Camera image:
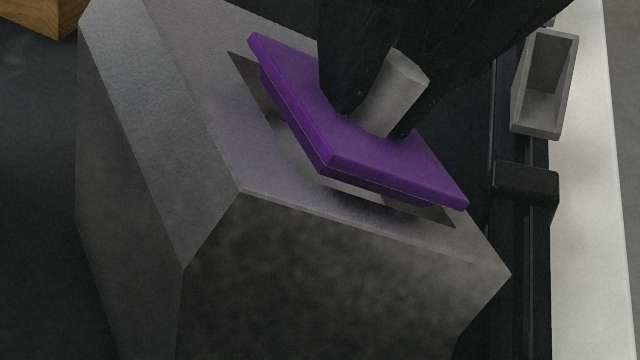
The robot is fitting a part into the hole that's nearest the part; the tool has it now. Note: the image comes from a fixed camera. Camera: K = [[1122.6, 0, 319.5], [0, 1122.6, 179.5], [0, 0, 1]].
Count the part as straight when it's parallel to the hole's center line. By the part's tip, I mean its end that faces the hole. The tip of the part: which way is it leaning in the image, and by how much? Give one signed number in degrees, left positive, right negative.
2°

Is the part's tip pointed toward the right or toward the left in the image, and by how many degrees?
Toward the left, 2°

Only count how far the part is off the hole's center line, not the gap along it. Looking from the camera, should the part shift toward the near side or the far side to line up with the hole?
Far side

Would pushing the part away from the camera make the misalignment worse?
No

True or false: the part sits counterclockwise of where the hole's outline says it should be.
True.
